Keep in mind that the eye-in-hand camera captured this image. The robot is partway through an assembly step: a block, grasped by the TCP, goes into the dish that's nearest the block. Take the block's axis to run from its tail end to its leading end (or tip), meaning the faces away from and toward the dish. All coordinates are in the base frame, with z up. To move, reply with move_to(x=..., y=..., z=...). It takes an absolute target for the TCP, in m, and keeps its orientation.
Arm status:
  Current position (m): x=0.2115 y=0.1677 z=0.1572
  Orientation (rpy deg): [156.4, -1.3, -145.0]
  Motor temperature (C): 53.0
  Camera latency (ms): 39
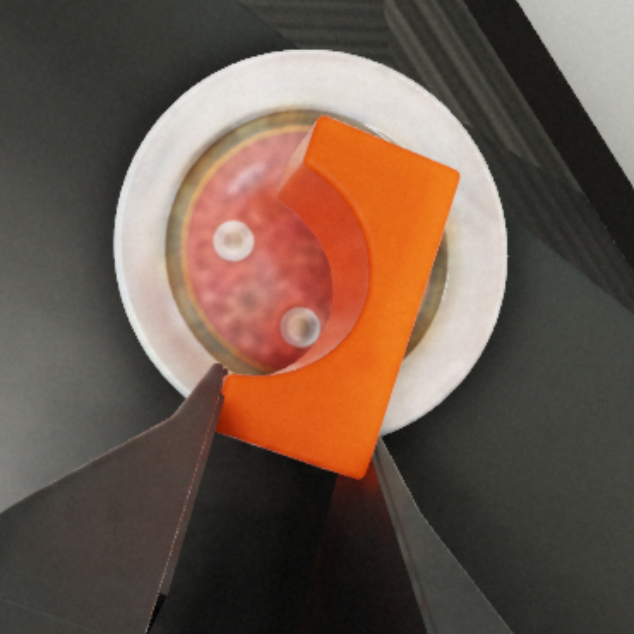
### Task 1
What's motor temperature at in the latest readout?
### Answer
53.0 C
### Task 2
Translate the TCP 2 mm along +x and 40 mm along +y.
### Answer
move_to(x=0.2135, y=0.2077, z=0.1572)
